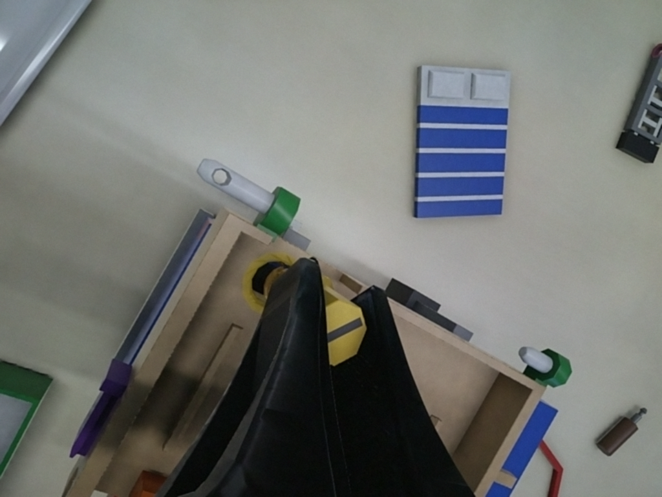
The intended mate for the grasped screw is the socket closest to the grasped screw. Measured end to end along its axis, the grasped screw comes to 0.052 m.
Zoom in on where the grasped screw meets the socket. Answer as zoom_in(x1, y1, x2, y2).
zoom_in(210, 210, 350, 350)
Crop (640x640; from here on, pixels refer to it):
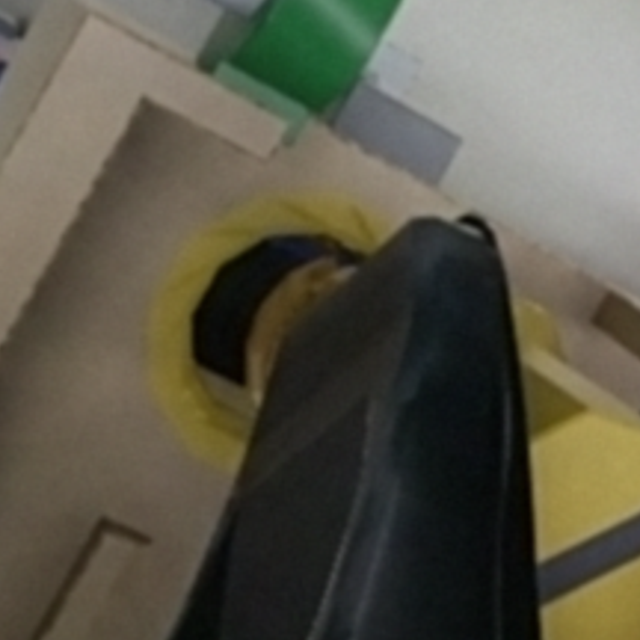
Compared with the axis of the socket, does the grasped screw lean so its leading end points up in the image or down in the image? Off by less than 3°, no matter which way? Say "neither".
neither
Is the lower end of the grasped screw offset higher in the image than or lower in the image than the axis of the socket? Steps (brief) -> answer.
Leading end at (338, 354), socket at (298, 340)
Gap along the axis ≈ 9.9 mm
Pushed straight in, it lands at (315, 326)
Its miss has a component of 12.4 px up in the image
Scale that way ≈ 10.67 px/mm
Offset = 12.4 / 10.67 = 1.2 mm
=> Higher
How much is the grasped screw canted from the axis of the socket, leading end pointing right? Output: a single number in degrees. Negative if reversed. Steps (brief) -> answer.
Leading end at (338, 354)
50 mm back along its center line: (568, 552)
If it were straight, that would be at (498, 548)
The difference has a component of 71.0 px right
At about 14.84 px/mm, that's 71.0 / 14.84 = 4.8 mm
Its back end leans asin(4.8 / 50) = 6° that way, so its leading end points left
=> -6
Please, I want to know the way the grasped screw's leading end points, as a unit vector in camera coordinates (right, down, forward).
[-0.39, -0.18, 0.90]
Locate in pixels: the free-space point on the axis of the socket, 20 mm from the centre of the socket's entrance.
(345, 400)
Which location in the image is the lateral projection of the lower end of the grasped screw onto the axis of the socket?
(320, 368)
